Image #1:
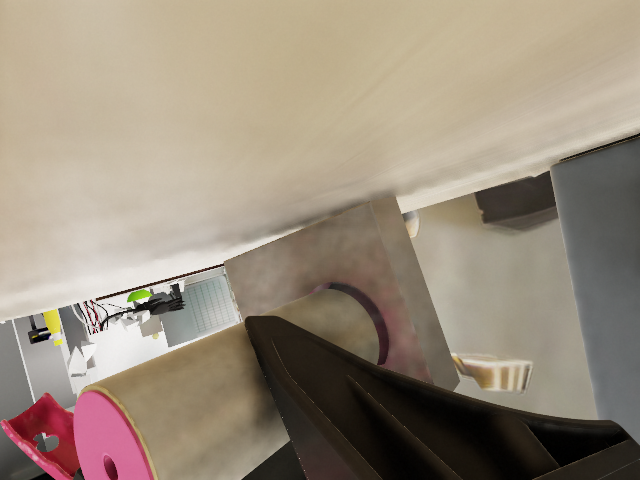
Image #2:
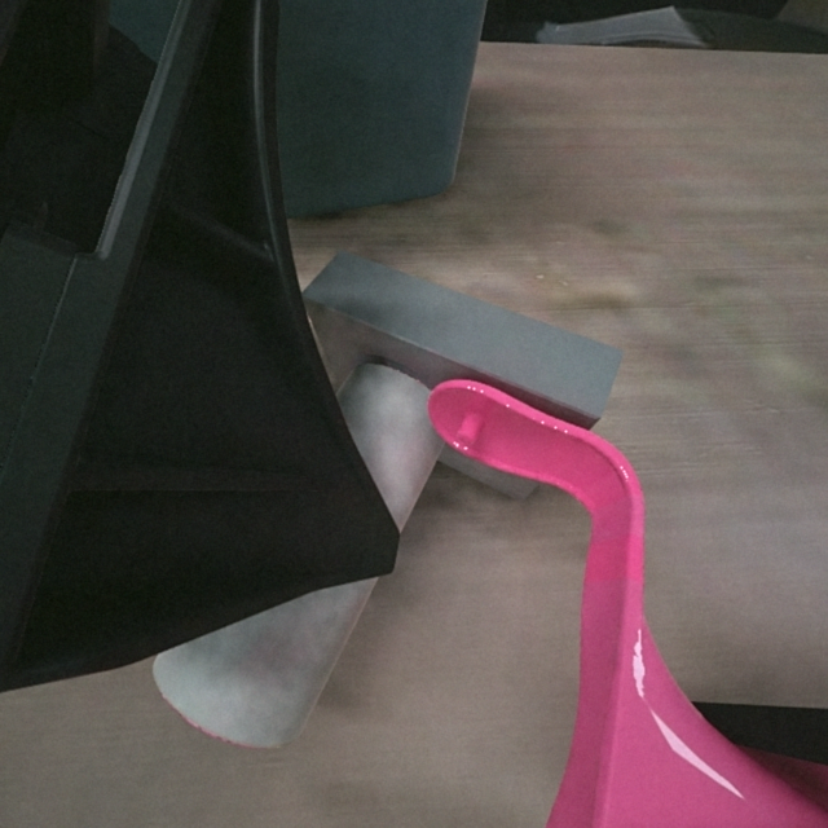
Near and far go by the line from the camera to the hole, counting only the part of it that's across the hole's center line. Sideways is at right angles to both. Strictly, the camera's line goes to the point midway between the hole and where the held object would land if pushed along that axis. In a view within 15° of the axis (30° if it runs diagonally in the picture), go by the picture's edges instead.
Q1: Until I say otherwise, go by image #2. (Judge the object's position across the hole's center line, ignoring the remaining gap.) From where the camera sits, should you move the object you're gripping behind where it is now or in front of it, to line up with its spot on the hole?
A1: Behind
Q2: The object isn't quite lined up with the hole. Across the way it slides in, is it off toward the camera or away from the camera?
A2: toward
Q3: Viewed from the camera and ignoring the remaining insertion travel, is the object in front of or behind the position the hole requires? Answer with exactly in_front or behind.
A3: in_front
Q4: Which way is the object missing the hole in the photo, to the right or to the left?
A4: It's missing it to the right.
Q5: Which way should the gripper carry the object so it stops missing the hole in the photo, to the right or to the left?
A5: It should carry it to the left.
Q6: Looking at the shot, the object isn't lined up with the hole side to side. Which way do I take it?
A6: Left
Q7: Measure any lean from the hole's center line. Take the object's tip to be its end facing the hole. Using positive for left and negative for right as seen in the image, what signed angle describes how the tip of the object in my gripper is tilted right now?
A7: 2°
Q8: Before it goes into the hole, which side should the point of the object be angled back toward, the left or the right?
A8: It should be angled back toward the right.
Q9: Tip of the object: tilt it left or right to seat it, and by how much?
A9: Right by 2°
